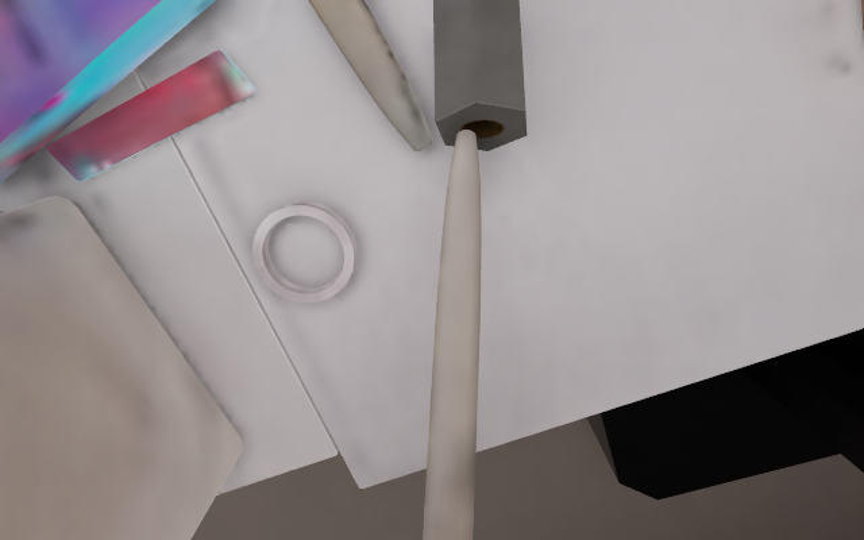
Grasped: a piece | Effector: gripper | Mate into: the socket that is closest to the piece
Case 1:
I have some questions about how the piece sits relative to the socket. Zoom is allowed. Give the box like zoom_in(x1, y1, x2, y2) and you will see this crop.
zoom_in(370, 90, 530, 250)
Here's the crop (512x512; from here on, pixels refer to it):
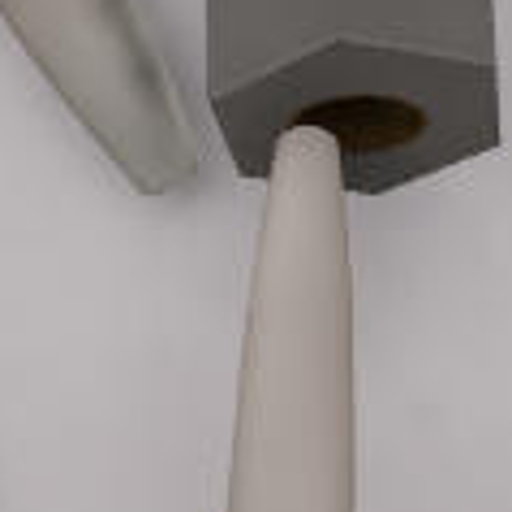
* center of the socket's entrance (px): [358, 125]
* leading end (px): [307, 134]
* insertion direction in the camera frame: [-0.01, -0.97, 0.22]
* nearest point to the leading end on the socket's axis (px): [359, 134]
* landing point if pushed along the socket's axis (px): [307, 125]
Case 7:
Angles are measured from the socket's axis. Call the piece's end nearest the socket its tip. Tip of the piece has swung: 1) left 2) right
2
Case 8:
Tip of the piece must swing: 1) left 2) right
1
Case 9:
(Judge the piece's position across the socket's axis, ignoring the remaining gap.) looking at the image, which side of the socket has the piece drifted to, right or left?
left
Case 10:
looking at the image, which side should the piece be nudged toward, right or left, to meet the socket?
right
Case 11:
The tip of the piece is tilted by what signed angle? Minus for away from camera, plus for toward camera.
-6.3°
